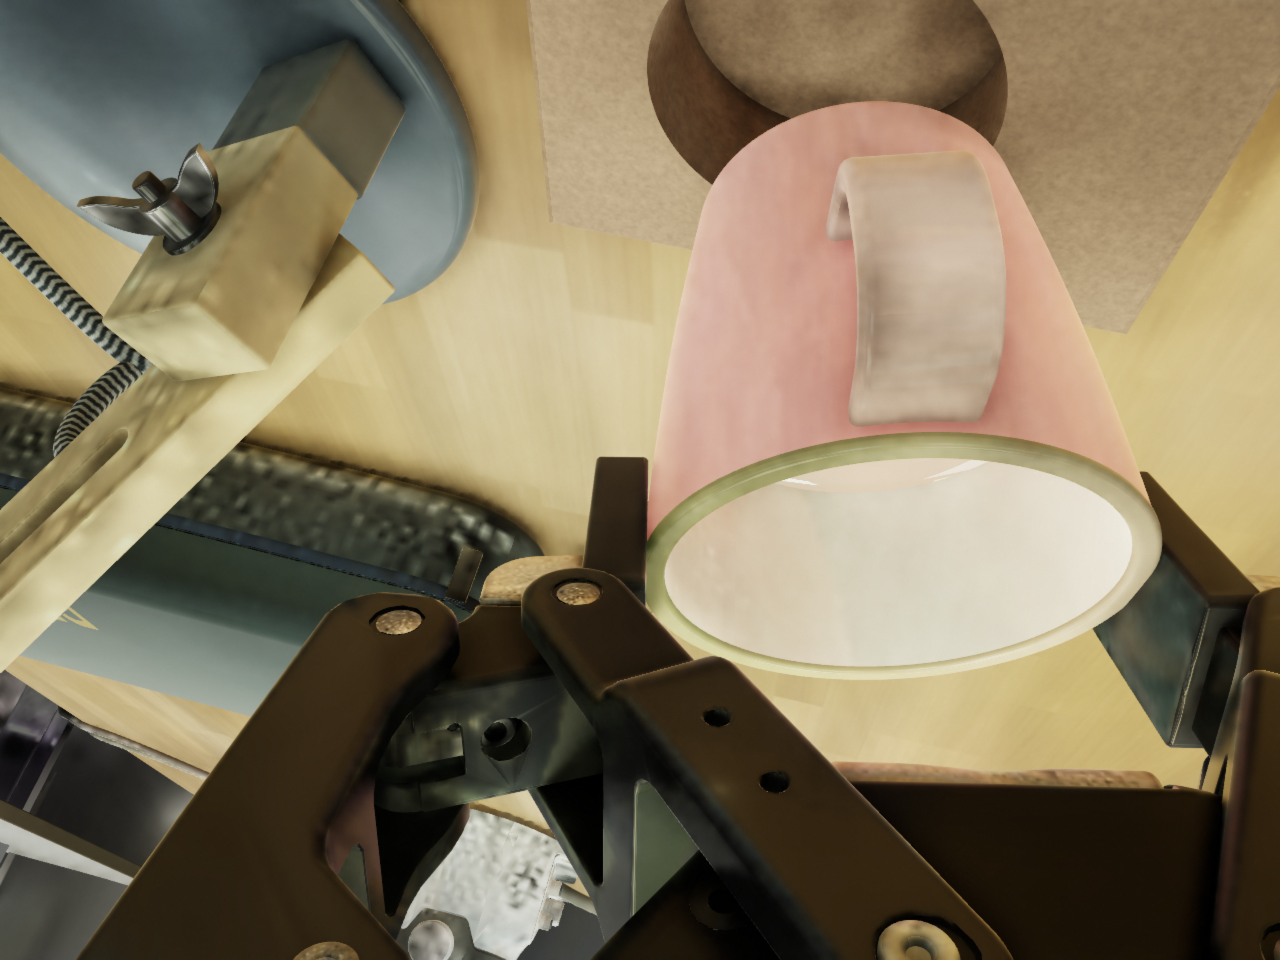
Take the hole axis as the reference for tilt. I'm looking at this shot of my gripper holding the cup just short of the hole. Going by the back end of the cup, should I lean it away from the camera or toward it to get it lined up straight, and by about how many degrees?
Away from the camera, 3°
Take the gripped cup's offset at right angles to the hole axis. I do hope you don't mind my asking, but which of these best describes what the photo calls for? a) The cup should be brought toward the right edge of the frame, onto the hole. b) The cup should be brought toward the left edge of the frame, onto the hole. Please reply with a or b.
b
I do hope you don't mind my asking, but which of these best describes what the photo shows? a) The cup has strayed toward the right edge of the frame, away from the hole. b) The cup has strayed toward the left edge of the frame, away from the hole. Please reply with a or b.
a
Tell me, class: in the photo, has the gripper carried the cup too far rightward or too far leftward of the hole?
It has carried it too far rightward.
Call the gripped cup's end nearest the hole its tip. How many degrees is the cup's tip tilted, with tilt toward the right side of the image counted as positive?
-13°
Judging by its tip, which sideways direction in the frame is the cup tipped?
Left
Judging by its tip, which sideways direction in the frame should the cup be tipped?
Right
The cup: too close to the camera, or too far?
Too far
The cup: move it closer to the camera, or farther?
Closer
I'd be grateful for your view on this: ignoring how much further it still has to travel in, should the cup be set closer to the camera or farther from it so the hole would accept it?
closer
